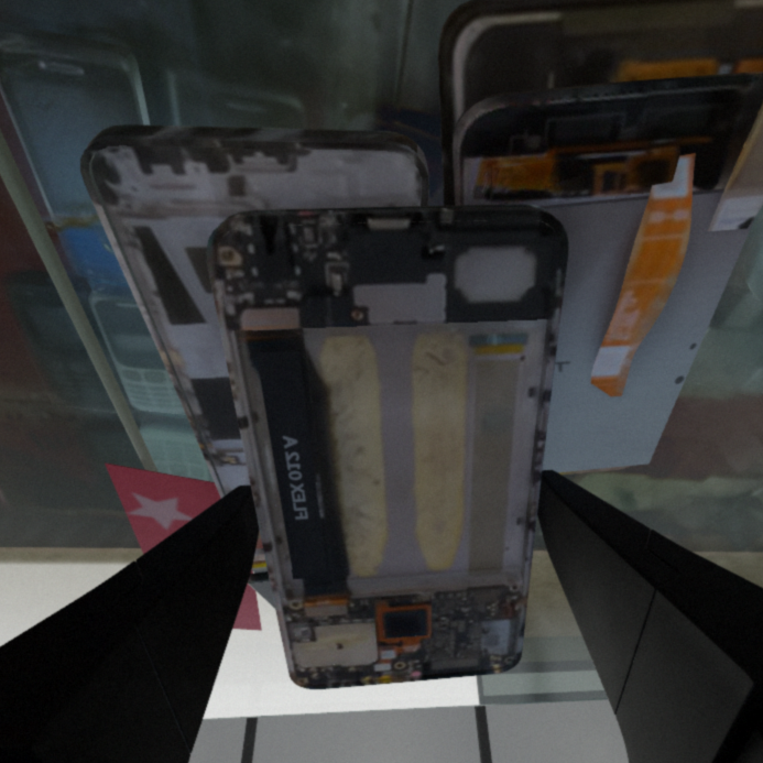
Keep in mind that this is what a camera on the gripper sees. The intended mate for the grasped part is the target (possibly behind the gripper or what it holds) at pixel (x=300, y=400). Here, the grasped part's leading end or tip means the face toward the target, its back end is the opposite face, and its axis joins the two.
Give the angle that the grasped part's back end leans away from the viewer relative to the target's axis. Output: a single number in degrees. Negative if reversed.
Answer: -19
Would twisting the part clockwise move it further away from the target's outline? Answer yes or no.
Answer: No
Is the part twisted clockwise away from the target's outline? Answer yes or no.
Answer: No
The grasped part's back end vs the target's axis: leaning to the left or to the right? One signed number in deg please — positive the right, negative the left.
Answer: -2
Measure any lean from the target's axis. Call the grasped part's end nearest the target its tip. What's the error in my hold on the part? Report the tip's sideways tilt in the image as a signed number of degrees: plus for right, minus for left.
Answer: 2°
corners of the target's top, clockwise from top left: (59, 132), (434, 144), (409, 521), (233, 528)
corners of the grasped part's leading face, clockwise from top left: (202, 209), (564, 202), (515, 653), (295, 672)
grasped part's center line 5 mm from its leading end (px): (400, 503)
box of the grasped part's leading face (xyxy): [202, 202, 564, 672]
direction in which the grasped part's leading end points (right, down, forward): [-0.10, -0.48, 0.87]
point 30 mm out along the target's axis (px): (290, 493)
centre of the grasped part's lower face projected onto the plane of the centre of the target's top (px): (396, 394)
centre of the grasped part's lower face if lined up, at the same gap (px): (289, 497)
